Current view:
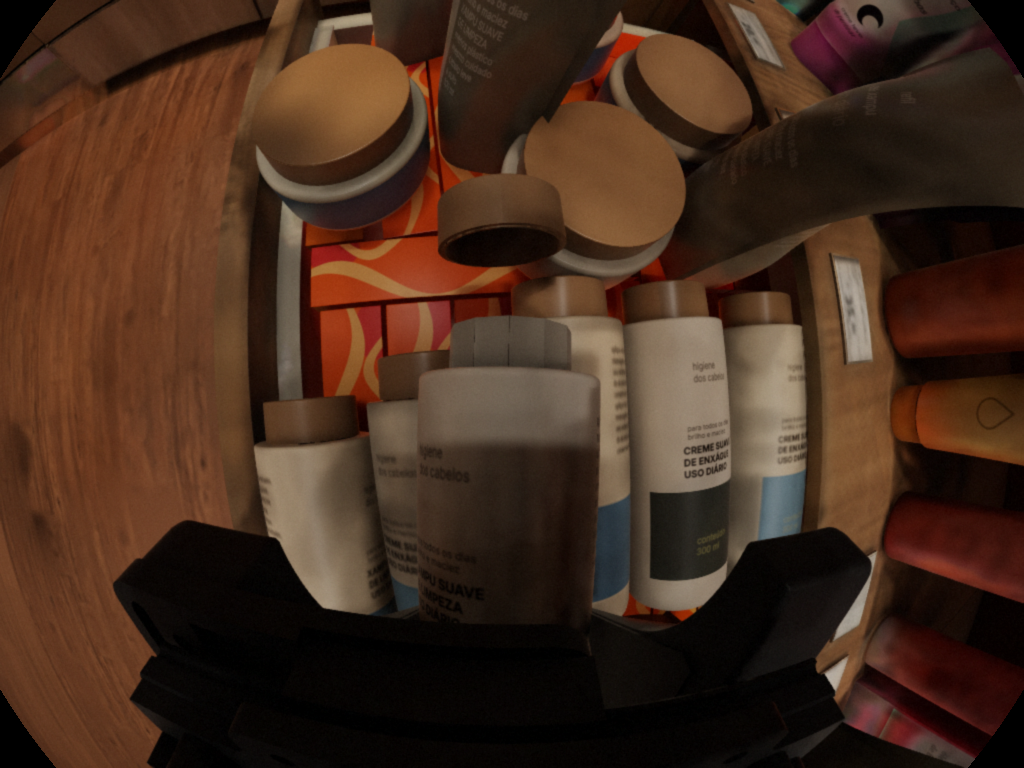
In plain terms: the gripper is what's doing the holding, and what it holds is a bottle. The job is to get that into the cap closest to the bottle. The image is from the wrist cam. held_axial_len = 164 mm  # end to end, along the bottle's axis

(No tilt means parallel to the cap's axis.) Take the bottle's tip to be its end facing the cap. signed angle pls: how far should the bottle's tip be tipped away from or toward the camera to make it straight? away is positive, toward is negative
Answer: -5.0°

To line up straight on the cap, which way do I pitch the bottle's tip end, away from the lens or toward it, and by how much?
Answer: Toward the lens, 5.0°

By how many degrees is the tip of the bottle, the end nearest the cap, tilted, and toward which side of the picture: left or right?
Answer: 5.5° to the right

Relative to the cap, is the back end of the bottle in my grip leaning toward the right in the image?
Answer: No

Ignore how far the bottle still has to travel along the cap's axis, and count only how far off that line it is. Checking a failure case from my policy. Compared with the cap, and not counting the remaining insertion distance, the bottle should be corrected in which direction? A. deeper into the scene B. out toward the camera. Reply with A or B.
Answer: A

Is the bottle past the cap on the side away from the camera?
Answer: No
